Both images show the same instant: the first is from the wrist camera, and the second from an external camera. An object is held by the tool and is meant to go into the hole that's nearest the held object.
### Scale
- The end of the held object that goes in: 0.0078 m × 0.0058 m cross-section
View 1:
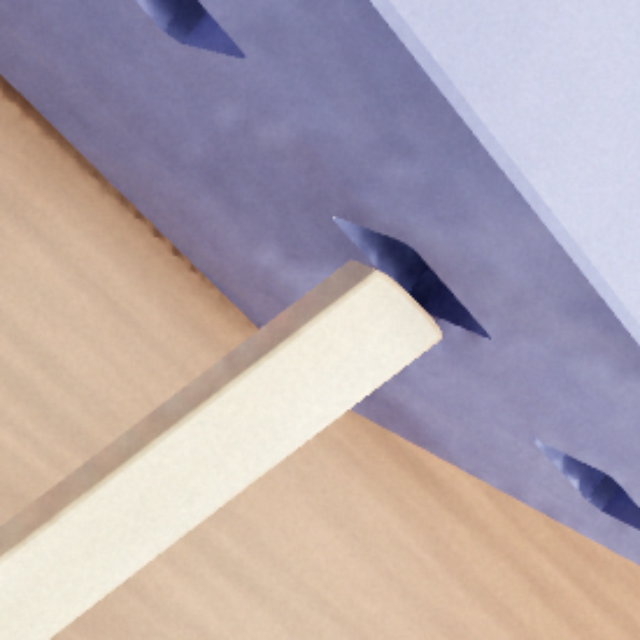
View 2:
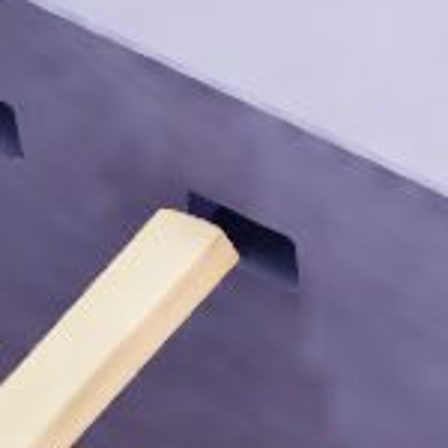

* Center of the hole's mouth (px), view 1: (410,277)
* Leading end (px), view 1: (406,291)
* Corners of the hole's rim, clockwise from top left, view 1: (327,213), (410,244), (495,341), (411,306)
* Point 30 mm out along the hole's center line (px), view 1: (170,580)
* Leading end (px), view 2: (207,227)
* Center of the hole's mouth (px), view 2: (243,243)
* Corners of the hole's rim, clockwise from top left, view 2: (185,188), (294,239), (301,297), (193,246)
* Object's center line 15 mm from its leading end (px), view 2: (106,339)
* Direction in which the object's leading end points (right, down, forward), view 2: [0.66, -0.73, 0.20]
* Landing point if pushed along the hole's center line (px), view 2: (218,211)
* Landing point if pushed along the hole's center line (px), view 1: (424,269)
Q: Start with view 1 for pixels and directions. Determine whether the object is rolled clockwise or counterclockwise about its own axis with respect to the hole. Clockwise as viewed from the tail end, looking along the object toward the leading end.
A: Counterclockwise
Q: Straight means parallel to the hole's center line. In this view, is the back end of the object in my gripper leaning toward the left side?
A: Yes
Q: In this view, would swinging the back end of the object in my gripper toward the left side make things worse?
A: Yes
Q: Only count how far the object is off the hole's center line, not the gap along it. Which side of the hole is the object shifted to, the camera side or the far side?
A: The camera side, 4.6 mm.
